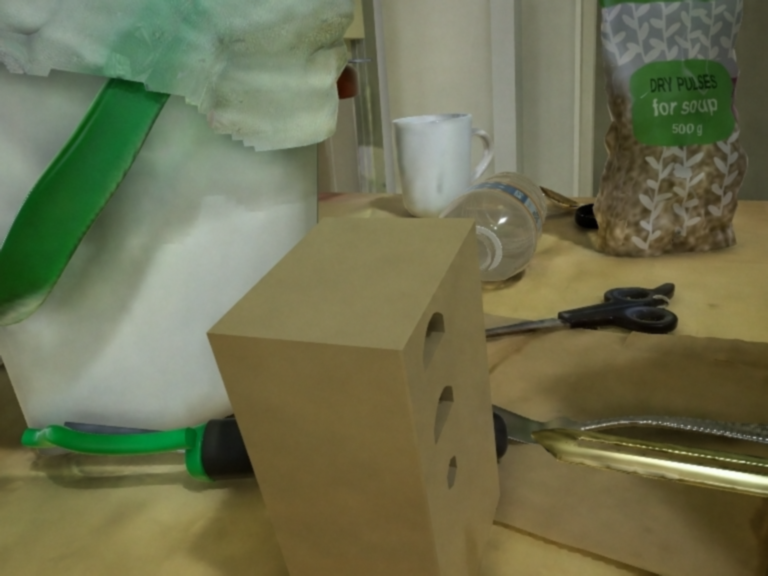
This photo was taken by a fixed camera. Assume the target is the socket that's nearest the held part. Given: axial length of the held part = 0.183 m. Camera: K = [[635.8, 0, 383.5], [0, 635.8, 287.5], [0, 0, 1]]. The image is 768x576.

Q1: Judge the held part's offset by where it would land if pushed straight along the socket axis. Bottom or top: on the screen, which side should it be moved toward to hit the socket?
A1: top
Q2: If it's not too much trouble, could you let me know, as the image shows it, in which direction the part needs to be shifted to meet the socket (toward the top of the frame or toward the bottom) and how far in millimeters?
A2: Toward the top of the frame, 3 mm
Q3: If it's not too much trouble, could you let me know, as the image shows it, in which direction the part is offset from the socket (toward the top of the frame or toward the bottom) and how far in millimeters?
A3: Toward the bottom of the frame, 3 mm
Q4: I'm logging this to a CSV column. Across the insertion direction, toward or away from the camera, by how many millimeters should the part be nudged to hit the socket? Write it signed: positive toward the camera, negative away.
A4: 2
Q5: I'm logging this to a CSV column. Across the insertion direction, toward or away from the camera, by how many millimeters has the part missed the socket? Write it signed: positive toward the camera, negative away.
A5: -2
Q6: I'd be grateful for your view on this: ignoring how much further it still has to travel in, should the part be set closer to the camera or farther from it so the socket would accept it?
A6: closer
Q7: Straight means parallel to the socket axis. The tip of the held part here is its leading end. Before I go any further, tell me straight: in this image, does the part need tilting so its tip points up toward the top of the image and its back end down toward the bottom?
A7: No
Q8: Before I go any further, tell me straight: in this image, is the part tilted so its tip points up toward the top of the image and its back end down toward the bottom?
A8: Yes
